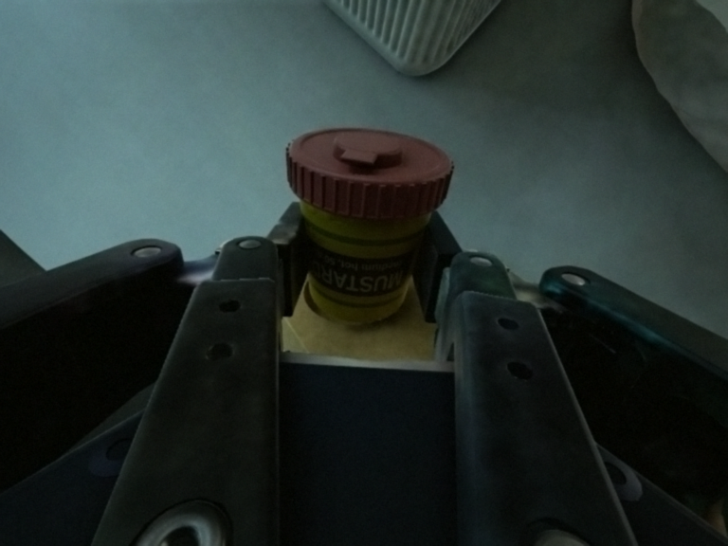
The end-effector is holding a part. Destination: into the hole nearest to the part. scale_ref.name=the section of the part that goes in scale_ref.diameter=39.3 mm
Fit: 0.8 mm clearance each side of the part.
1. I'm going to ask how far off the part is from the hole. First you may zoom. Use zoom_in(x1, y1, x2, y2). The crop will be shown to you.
zoom_in(200, 30, 530, 360)
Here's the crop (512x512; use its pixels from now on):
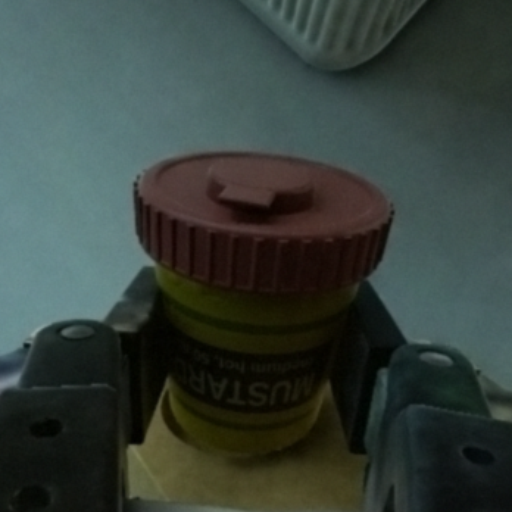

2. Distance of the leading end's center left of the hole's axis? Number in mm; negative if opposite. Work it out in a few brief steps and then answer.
Leading end at (244, 401), hole at (236, 404)
Gap along the axis ≈ 6.3 mm
Pushed straight in, it lands at (243, 420)
Its miss has a component of 7.7 px right
Scale that way ≈ 3.71 px/mm
Offset = 7.7 / 3.71 = 2.1 mm
So: -2.1

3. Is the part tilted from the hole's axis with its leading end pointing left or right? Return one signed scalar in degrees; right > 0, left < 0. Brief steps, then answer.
Leading end at (244, 401)
50 mm back along its center line: (263, 208)
If it were straight, that would be at (258, 203)
The difference has a component of 5.4 px right
At about 5.09 px/mm, that's 5.4 / 5.09 = 1.1 mm
Its tail end leans asin(1.1 / 50) = 1° that way, so its leading end points left
So: -1

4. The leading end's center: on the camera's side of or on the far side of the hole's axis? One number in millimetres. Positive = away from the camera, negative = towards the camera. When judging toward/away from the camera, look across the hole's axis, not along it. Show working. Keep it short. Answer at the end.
Leading end at (244, 401), hole at (236, 404)
Gap along the axis ≈ 6.3 mm
Pushed straight in, it lands at (243, 420)
Its miss has a component of 15.2 px towards the camera
Scale that way ≈ 2.36 px/mm
Offset = 15.2 / 2.36 = 6.4 mm
So: -6.4

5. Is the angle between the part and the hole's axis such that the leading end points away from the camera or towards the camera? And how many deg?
away, 3°
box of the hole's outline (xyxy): [161, 363, 310, 457]
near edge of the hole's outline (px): (232, 457)
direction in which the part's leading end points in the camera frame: [-0.09, 0.78, 0.62]
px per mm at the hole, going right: 3.6
